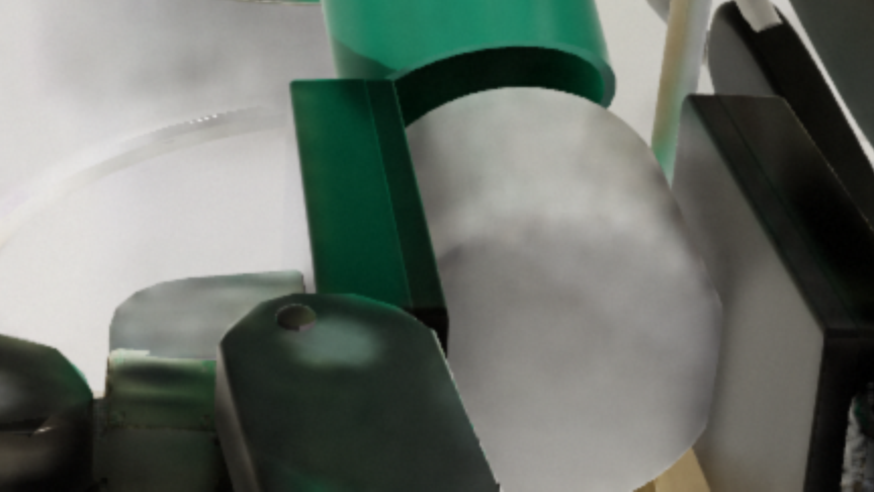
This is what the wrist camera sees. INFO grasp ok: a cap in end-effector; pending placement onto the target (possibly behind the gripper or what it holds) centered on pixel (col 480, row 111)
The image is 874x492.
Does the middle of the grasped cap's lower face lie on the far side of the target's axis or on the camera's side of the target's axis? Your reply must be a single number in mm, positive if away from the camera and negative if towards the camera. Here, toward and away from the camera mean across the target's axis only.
1.6

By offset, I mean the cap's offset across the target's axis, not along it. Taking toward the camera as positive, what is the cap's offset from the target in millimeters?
-1.6 mm

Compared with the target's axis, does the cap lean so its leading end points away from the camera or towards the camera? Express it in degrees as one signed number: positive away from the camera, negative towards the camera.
35
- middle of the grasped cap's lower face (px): [510, 231]
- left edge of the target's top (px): [345, 139]
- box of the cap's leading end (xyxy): [349, 85, 671, 369]
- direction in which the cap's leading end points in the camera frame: [-0.02, -0.38, 0.93]
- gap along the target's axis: 9.1 mm
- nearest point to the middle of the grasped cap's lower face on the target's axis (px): [505, 222]
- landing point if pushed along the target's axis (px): [486, 120]
